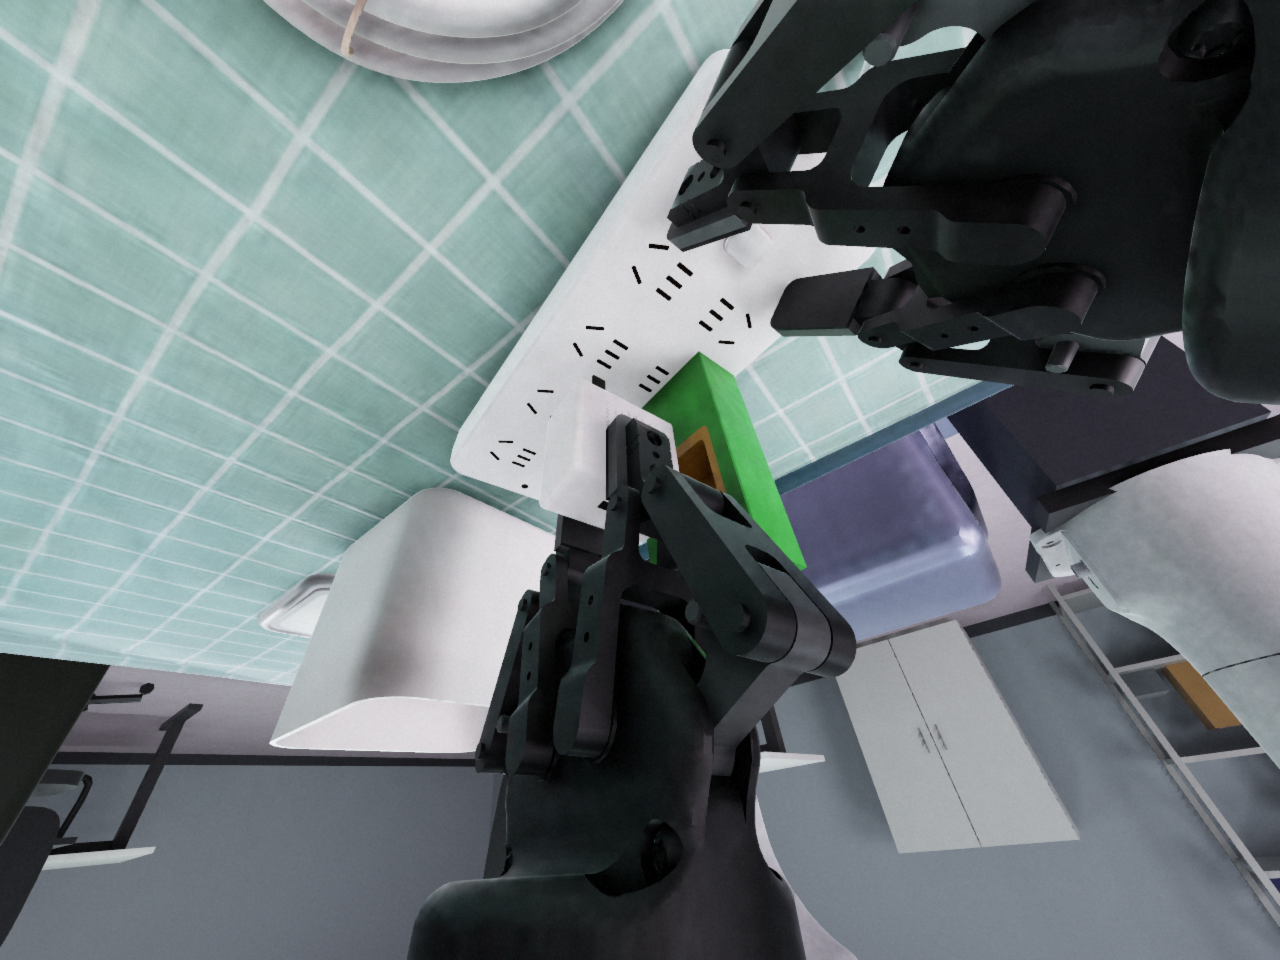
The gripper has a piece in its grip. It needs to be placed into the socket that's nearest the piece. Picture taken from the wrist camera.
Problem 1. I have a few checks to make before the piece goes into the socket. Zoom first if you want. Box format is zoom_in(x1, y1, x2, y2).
zoom_in(460, 340, 770, 650)
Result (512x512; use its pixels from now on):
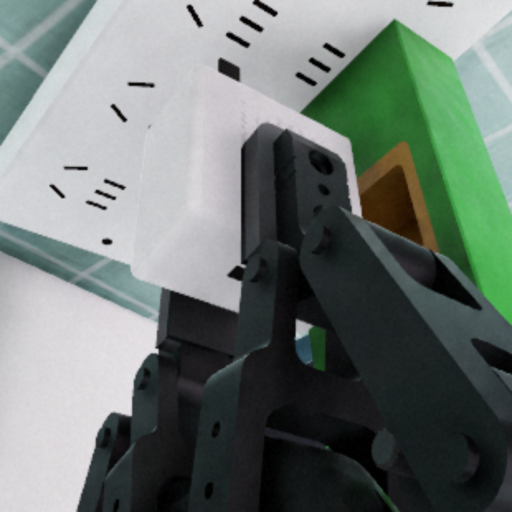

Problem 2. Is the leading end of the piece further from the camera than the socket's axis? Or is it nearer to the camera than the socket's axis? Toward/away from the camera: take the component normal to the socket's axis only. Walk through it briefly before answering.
Leading end at x=329, y=234, socket at x=377, y=269
Gap along the axis ≈ 4.4 mm
Pushed straight in, it lands at x=342, y=240
Its miss has a component of 44.3 px further from the camera
Scale that way ≈ 2.49 px/mm
Offset = 44.3 / 2.49 = 17.8 mm
Answer: Further
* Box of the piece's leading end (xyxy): [293, 138, 376, 337]
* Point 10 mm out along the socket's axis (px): x=347, y=256
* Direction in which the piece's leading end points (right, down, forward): [0.81, 0.34, 0.47]
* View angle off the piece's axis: 59°
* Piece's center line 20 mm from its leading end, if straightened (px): x=267, y=207
